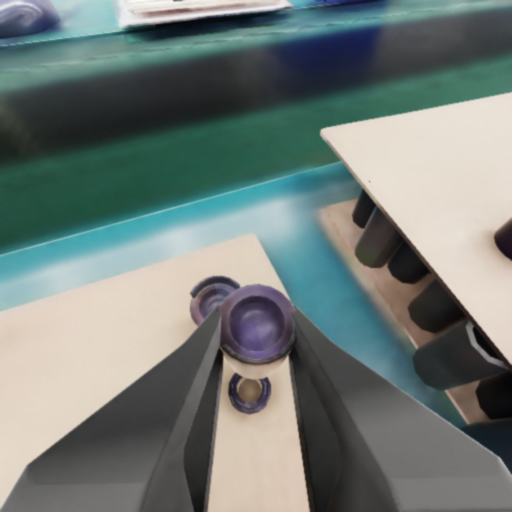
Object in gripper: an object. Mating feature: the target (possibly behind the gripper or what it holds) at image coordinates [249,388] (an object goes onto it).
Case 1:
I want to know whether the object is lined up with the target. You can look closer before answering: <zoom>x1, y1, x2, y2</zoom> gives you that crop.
<zoom>160, 250, 360, 450</zoom>
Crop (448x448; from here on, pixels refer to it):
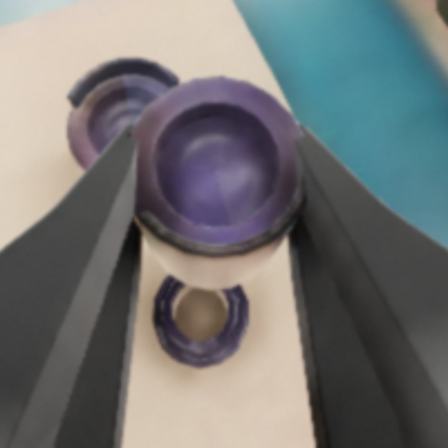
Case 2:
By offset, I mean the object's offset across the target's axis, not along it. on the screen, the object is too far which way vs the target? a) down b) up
b
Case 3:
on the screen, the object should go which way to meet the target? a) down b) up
a
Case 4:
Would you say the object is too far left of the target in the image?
No
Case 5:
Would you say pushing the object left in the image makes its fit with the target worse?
No
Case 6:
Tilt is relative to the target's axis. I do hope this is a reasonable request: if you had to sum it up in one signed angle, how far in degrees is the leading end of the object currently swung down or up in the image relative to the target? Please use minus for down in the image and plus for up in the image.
+6°
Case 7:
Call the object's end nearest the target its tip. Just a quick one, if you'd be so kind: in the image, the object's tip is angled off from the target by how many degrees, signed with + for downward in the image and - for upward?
-6°
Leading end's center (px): [213, 215]
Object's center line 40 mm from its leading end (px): [216, 167]
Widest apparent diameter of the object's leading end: 143 px
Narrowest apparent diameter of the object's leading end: 137 px
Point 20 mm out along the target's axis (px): [199, 293]
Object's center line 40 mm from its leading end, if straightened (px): [214, 143]
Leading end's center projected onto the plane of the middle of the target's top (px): [212, 254]
